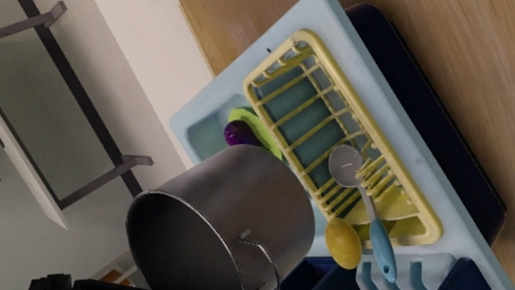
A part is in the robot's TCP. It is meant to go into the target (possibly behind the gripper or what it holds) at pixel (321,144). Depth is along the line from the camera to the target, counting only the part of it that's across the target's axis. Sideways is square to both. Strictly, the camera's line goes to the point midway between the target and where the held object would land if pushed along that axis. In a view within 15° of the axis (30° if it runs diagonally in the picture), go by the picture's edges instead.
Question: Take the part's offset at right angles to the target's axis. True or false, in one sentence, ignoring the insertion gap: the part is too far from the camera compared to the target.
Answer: False, it is not too far from the camera.
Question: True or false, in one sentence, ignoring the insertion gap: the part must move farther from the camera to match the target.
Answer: True, it must move farther from the camera.
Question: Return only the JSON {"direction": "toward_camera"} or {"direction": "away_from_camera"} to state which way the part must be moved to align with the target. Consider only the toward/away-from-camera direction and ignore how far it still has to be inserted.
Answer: {"direction": "away_from_camera"}
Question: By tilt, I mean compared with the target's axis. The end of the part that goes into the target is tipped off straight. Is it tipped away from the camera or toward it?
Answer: away
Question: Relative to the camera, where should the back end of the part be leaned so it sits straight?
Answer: Away from the camera
